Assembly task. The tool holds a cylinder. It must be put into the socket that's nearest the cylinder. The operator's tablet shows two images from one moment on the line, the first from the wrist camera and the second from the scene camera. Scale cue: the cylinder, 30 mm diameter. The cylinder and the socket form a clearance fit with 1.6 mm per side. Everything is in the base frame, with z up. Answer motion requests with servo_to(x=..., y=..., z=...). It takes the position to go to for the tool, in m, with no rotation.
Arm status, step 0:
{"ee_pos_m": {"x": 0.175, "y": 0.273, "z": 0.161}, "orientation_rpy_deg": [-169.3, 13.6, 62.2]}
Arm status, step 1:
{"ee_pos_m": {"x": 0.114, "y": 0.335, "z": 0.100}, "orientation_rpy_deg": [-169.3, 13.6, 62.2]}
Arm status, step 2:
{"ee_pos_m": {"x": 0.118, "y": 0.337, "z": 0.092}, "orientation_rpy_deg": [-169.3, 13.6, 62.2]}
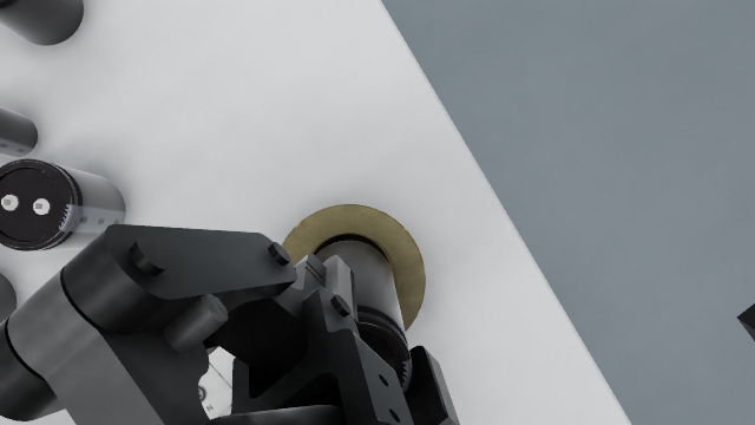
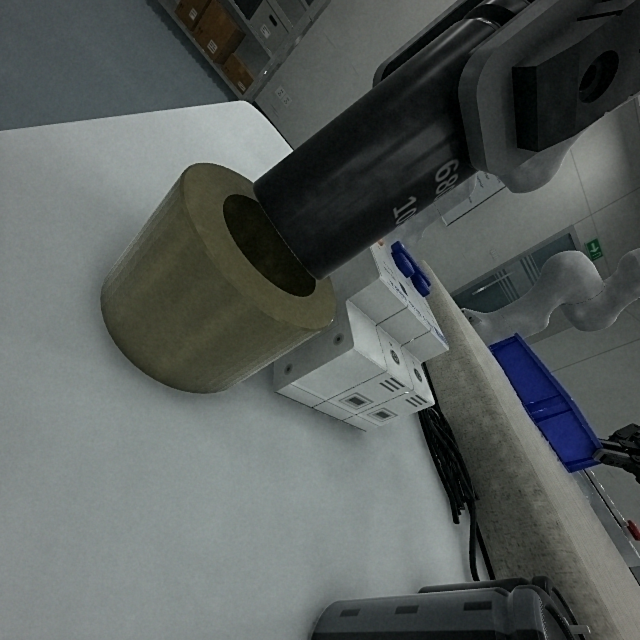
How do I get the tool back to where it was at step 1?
servo_to(x=0.114, y=0.335, z=0.100)

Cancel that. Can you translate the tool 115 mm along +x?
servo_to(x=0.233, y=0.337, z=0.092)
